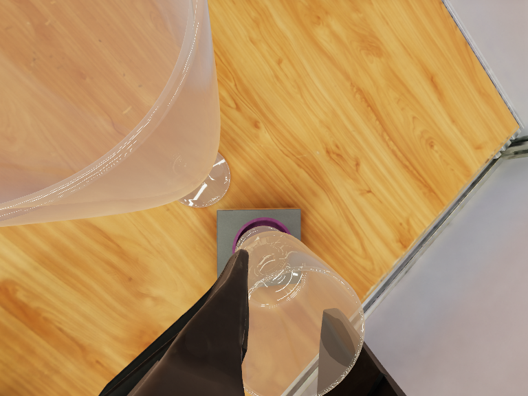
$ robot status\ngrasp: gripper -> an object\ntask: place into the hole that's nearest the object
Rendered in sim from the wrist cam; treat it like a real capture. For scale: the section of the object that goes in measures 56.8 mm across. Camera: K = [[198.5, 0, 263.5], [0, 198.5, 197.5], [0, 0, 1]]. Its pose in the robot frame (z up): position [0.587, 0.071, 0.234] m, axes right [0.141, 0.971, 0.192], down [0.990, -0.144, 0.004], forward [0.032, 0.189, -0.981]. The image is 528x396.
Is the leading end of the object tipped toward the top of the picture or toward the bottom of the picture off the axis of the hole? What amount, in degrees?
up, 4°
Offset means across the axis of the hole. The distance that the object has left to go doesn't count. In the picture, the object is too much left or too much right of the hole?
Too much left
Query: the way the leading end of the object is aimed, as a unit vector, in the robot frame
[-0.06, 0.05, -1.00]
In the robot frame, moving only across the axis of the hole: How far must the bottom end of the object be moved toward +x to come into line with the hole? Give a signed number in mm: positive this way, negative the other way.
-0.8
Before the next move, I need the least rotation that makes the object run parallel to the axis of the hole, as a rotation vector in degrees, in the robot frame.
[-3, -3, 0]
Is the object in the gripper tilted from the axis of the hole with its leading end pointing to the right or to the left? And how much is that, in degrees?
right, 2°
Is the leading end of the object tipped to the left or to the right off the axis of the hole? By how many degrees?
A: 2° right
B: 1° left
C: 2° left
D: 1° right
A
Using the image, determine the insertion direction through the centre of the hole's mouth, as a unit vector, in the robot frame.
[0.00, 0.00, -1.00]
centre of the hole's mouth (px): (263, 248)
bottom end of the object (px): (262, 252)
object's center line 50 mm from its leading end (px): (272, 274)
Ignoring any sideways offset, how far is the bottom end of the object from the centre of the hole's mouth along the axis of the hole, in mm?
Hard to tell from this far: probably 0 to 22 mm. A closer look would settle it.
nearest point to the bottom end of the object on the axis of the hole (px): (266, 251)
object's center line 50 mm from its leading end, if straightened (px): (274, 270)
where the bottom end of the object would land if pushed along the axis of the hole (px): (260, 249)
